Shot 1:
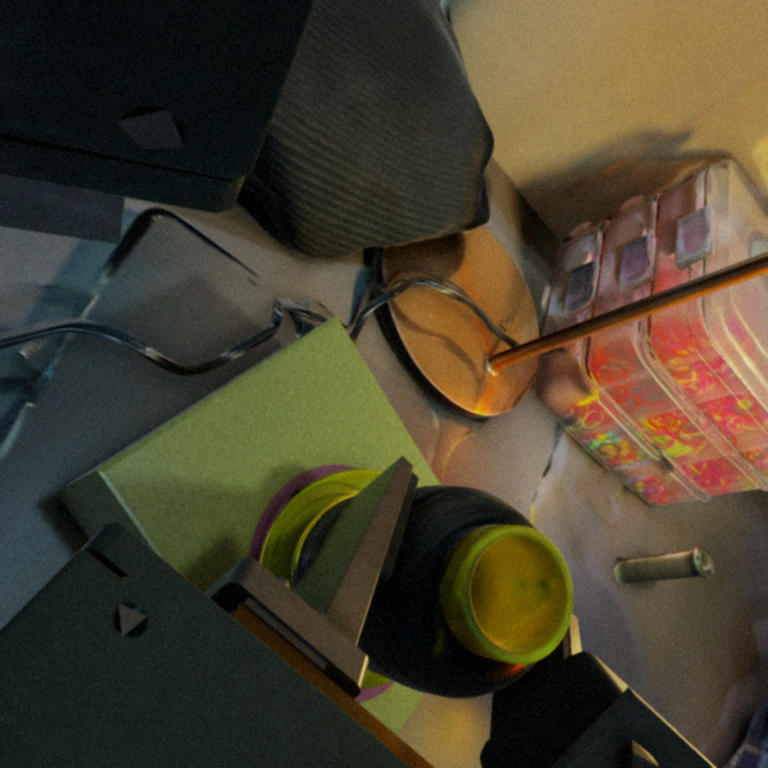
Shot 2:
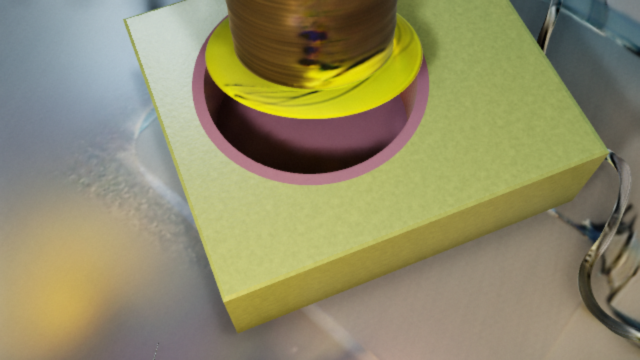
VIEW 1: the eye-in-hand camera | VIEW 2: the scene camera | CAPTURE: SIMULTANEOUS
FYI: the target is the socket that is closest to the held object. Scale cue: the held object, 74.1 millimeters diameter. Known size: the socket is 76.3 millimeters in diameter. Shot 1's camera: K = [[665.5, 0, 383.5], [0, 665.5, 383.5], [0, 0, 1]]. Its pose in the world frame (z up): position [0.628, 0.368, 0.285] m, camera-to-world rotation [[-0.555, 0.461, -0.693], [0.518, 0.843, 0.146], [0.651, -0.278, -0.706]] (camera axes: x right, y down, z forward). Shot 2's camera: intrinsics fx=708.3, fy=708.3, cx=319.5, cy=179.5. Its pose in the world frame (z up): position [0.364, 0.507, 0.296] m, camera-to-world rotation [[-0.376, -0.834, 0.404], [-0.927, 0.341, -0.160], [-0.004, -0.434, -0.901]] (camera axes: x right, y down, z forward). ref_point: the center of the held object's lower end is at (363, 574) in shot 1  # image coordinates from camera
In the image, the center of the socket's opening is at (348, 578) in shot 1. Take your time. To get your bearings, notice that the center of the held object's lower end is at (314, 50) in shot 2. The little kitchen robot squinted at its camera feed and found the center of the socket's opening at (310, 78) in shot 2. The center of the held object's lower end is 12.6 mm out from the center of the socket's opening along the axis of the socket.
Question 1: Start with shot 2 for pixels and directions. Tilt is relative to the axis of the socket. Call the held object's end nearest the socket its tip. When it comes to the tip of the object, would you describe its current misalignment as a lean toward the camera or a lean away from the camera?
Toward
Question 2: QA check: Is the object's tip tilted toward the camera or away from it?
The tip is tilted 19.4° toward the camera.
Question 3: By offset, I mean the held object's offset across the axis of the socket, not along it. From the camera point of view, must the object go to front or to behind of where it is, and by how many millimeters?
To front, 3 mm
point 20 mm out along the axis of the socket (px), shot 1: (383, 574)
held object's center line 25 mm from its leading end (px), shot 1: (390, 577)
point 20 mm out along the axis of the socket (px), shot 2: (309, 44)
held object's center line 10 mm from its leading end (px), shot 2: (313, 25)
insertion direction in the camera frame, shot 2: [0.00, 0.43, 0.90]
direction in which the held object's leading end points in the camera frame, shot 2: [0.01, 0.71, 0.71]
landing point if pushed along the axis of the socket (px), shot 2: (314, 71)
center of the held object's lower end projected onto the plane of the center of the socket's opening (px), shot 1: (341, 577)
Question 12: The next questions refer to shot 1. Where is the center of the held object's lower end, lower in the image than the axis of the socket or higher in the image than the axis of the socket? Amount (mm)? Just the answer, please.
higher, 1 mm
